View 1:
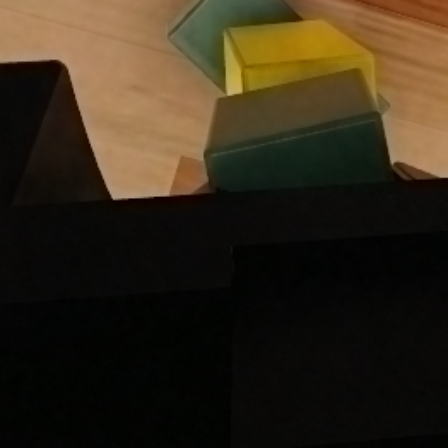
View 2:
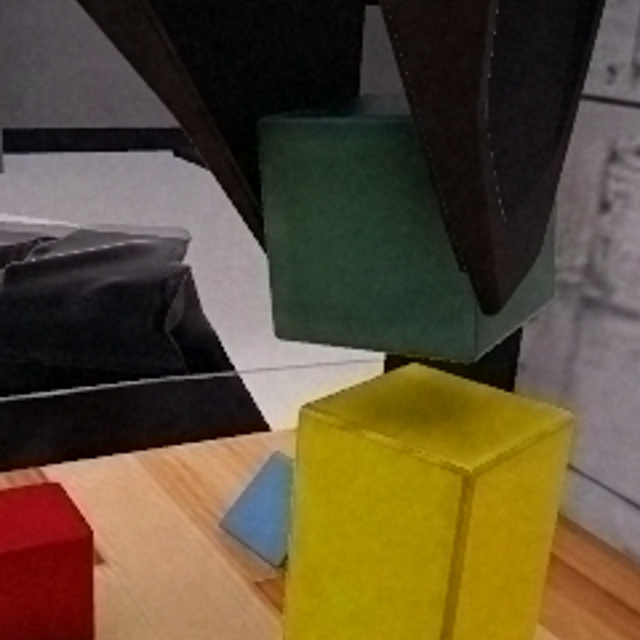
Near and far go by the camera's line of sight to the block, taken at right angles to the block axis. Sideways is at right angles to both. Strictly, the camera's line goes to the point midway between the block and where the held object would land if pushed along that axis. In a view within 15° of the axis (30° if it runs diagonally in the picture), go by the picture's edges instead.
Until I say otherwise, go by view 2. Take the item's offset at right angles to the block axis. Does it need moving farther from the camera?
No.

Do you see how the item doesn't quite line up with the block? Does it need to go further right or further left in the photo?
It needs to go further right.

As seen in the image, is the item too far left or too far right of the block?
Too far left

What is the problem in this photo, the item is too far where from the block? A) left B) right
A

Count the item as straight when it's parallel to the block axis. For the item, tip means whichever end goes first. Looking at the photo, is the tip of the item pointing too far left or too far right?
It's pointing too far right.

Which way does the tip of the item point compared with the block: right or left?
Right

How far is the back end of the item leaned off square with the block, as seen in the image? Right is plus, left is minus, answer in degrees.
-8°
